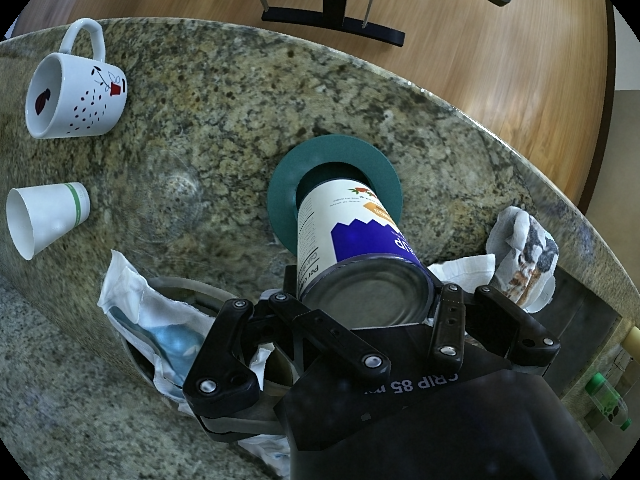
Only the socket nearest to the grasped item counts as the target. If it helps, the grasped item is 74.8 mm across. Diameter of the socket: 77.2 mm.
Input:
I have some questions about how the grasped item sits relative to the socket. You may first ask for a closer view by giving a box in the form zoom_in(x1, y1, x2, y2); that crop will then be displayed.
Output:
zoom_in(180, 80, 460, 360)
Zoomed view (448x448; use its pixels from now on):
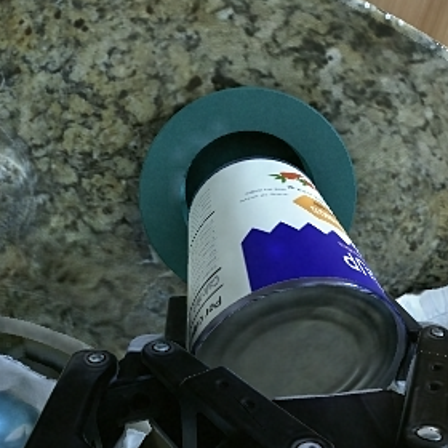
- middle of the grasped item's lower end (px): (256, 221)
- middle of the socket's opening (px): (248, 199)
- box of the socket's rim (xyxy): [180, 130, 316, 263]
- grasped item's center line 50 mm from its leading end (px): (271, 271)
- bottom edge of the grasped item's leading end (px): (252, 277)
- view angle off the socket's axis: 12°
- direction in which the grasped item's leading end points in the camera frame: [-0.07, -0.52, 0.85]

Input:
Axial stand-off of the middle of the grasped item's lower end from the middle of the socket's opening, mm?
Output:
Unclear from nearly end-on: probably 1 to 25 mm. A look from the side would settle it.
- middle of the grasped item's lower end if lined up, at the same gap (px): (249, 203)
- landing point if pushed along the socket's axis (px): (255, 216)

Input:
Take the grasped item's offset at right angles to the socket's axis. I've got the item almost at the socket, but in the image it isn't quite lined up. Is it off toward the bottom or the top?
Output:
bottom

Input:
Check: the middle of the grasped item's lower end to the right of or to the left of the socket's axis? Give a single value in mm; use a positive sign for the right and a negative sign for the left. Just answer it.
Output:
+3.7

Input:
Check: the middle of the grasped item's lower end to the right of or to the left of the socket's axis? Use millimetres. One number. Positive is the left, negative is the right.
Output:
-3.7

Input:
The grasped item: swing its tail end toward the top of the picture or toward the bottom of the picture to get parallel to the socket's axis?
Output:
up

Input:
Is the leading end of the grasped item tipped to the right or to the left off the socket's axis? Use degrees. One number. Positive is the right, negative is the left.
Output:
-5
